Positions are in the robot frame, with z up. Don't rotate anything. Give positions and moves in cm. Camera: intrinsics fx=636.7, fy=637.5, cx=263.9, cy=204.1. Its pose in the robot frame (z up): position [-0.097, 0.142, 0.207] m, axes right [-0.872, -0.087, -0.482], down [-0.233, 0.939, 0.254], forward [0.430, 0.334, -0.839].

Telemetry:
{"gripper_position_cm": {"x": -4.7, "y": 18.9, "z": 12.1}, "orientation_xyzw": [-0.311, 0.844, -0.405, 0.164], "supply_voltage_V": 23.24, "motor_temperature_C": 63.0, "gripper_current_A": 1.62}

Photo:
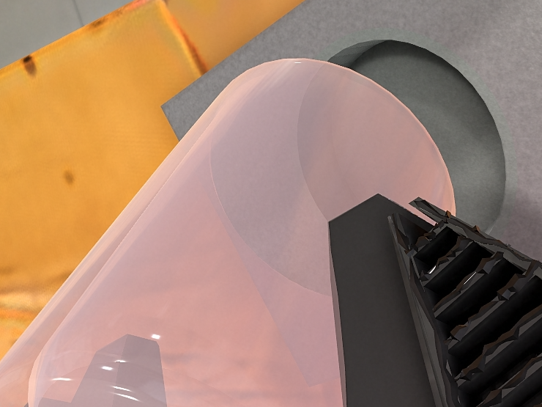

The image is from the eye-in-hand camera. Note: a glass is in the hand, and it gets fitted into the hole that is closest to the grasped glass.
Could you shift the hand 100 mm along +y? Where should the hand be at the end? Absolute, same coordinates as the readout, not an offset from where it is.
{"x": -4.7, "y": 28.9, "z": 12.1}
